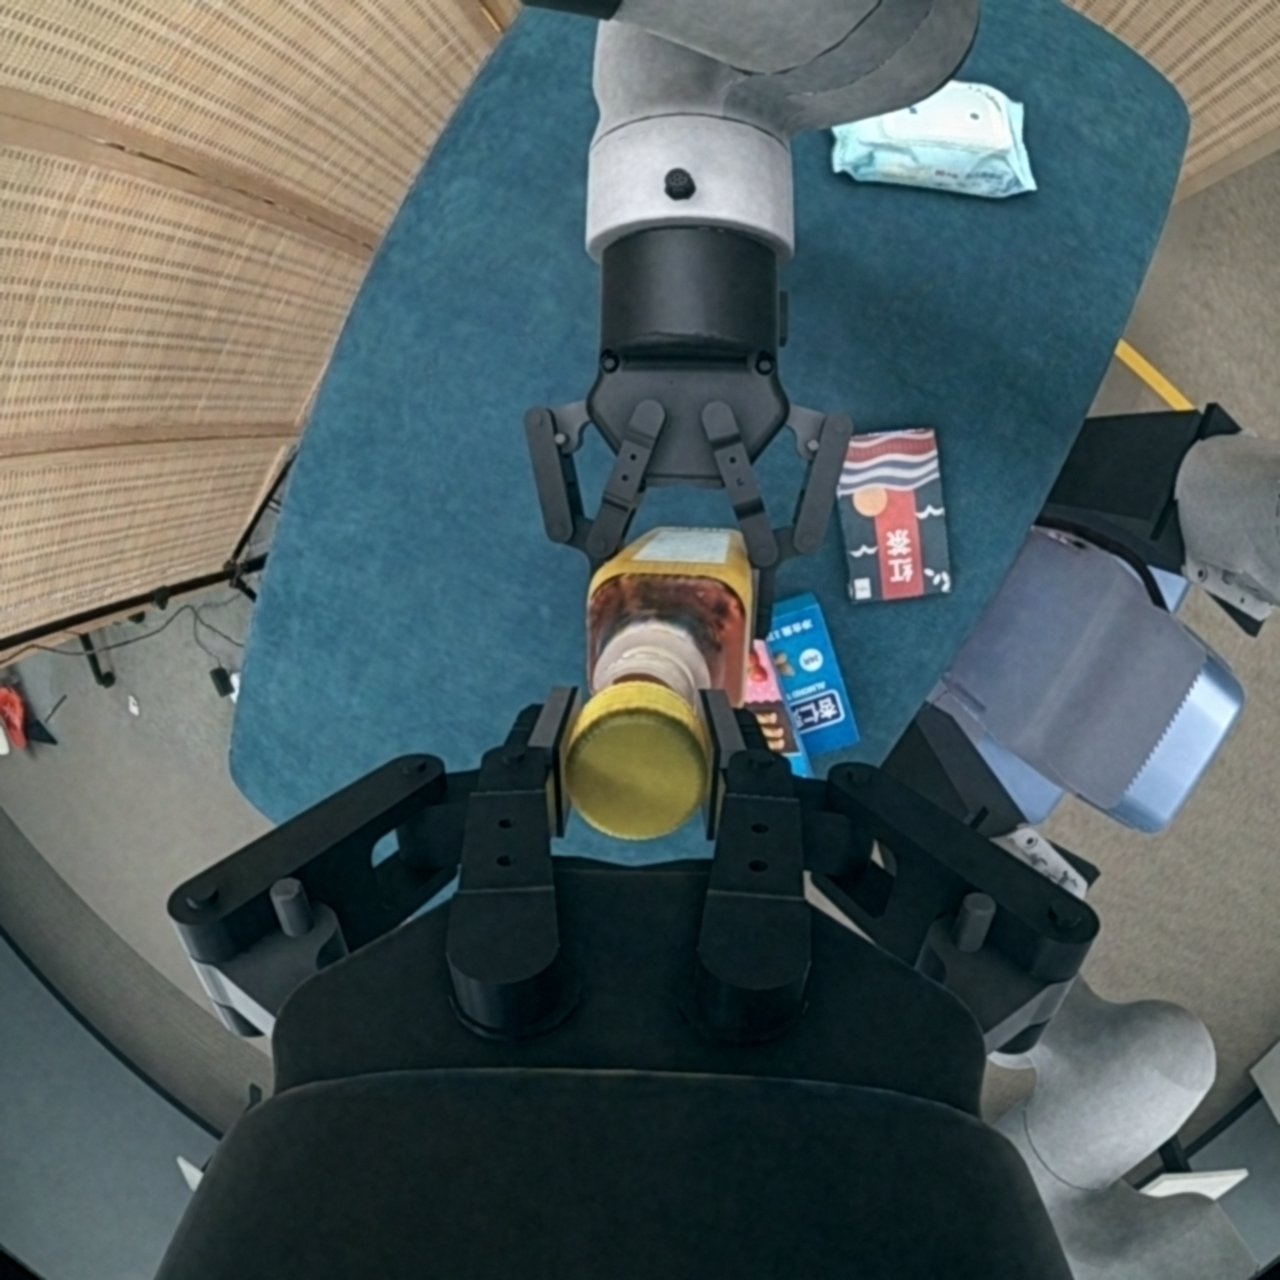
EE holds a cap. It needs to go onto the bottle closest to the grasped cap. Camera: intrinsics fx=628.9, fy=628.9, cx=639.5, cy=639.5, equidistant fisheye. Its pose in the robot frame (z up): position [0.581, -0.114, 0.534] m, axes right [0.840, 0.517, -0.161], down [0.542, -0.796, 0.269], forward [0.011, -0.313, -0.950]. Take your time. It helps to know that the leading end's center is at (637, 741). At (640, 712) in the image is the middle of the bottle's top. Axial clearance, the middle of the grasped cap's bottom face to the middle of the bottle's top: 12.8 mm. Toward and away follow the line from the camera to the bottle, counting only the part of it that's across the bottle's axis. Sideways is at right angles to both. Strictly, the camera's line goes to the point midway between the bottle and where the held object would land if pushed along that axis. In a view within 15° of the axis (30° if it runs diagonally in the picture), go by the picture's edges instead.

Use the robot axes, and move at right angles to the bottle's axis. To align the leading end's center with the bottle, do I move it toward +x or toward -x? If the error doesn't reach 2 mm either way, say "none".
-x
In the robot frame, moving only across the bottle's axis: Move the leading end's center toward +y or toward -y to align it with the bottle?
+y
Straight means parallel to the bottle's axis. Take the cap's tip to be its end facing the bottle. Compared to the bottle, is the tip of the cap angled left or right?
Left.
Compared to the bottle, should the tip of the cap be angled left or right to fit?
Right.
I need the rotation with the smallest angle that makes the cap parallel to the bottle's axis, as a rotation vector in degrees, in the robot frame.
[7, -6, 0]
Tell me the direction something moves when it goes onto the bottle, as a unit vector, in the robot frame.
[0.00, 0.00, -1.00]
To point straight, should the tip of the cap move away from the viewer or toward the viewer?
toward
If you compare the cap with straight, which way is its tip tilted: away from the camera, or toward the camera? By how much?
Away from the camera, 5 degrees
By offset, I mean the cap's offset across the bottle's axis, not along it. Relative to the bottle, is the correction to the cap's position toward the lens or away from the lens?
Toward the lens
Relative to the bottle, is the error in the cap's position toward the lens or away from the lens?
Away from the lens
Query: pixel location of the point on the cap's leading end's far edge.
(616, 795)
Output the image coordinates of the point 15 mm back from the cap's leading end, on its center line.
(636, 768)
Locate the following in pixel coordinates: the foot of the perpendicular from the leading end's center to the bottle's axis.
(631, 732)
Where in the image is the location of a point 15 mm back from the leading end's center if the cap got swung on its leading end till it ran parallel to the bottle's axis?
(626, 770)
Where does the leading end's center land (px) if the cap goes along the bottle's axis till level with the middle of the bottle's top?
(645, 720)
